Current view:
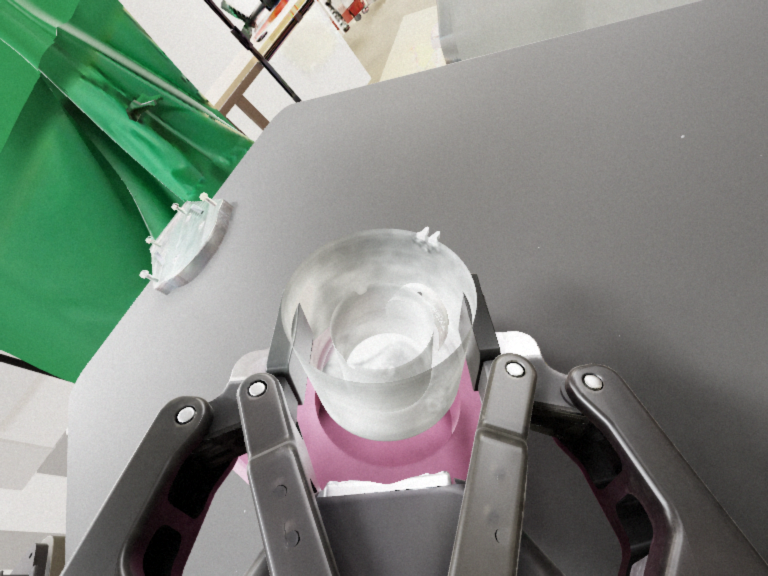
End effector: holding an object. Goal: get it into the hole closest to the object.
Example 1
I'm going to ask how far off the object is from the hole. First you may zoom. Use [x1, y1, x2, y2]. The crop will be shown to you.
[230, 230, 540, 540]
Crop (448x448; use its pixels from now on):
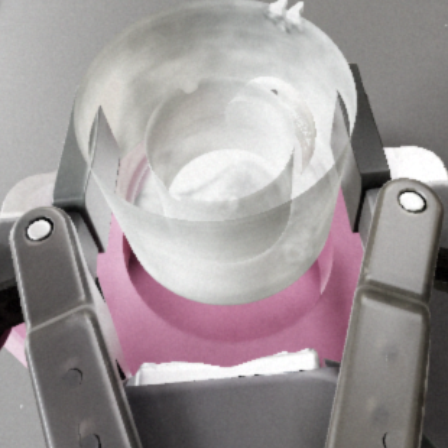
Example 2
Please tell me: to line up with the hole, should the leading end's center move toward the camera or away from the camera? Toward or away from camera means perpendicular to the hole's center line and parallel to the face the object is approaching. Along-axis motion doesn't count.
toward
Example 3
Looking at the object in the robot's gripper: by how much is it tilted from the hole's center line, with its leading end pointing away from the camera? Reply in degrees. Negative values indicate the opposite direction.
7
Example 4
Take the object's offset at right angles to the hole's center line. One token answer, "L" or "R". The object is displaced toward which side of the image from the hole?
L
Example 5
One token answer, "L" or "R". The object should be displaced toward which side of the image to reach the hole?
R
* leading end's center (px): (228, 201)
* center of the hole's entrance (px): (228, 234)
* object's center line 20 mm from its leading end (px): (223, 164)
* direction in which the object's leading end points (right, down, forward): [0.07, 0.64, 0.76]
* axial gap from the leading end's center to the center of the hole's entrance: 6.7 mm
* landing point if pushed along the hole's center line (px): (226, 215)
